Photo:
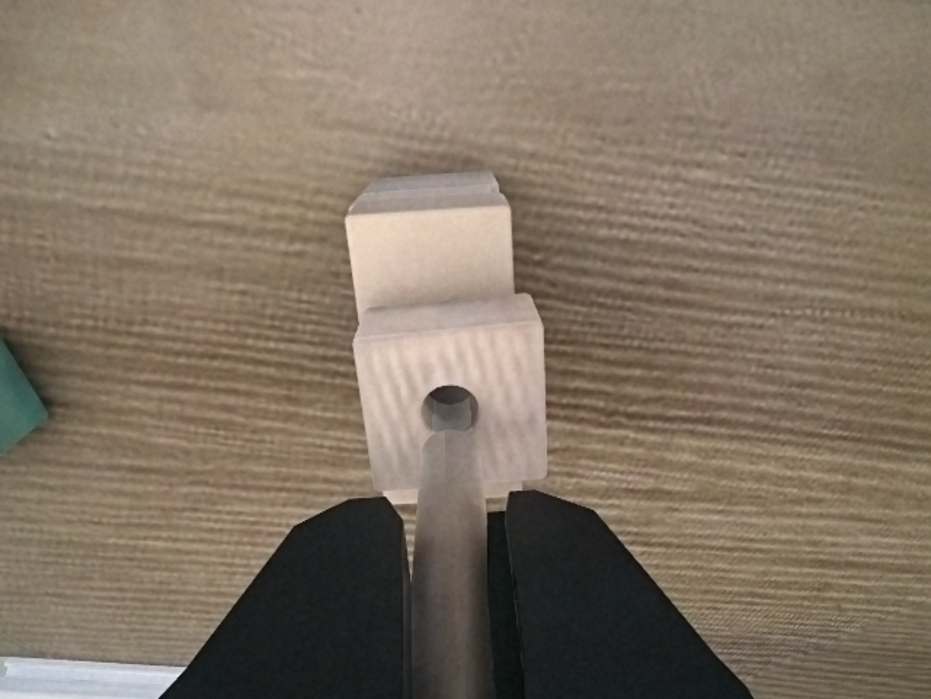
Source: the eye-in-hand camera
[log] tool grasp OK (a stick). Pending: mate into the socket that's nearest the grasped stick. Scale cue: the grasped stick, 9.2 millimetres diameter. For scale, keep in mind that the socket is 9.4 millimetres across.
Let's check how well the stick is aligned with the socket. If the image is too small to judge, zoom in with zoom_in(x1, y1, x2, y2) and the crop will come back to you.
zoom_in(290, 300, 550, 560)
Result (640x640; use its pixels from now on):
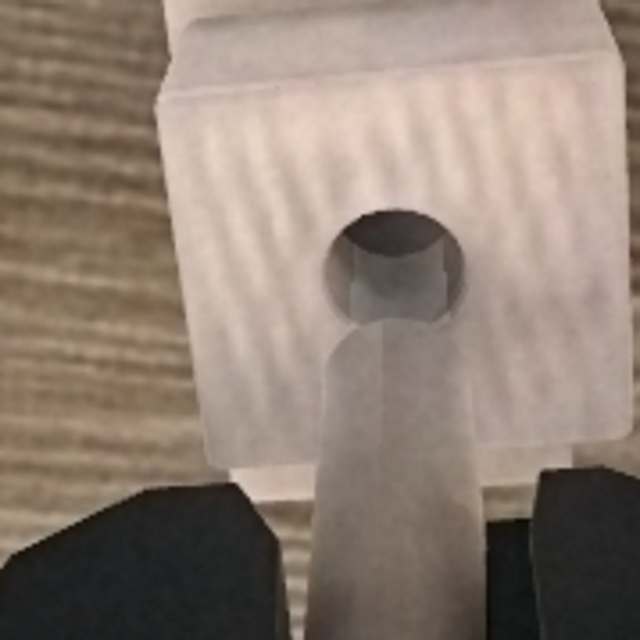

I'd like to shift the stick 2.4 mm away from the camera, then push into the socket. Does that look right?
No. That move goes the wrong way. Shift the stick 2.4 mm toward the camera. Then slide it straight in.

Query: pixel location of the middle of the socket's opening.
[395, 277]

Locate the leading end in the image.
[396, 380]

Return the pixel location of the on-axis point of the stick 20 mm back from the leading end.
[398, 584]

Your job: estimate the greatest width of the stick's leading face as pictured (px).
147 px

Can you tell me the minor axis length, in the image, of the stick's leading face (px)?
127 px

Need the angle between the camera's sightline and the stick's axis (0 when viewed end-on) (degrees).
31°

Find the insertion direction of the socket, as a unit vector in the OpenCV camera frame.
[-0.02, -0.37, 0.93]

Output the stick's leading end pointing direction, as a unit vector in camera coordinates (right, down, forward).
[-0.02, -0.37, 0.93]

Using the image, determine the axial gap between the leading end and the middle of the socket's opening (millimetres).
9.2 mm

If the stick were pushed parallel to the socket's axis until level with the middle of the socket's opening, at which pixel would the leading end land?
[396, 309]

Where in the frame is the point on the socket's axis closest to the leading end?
[395, 345]
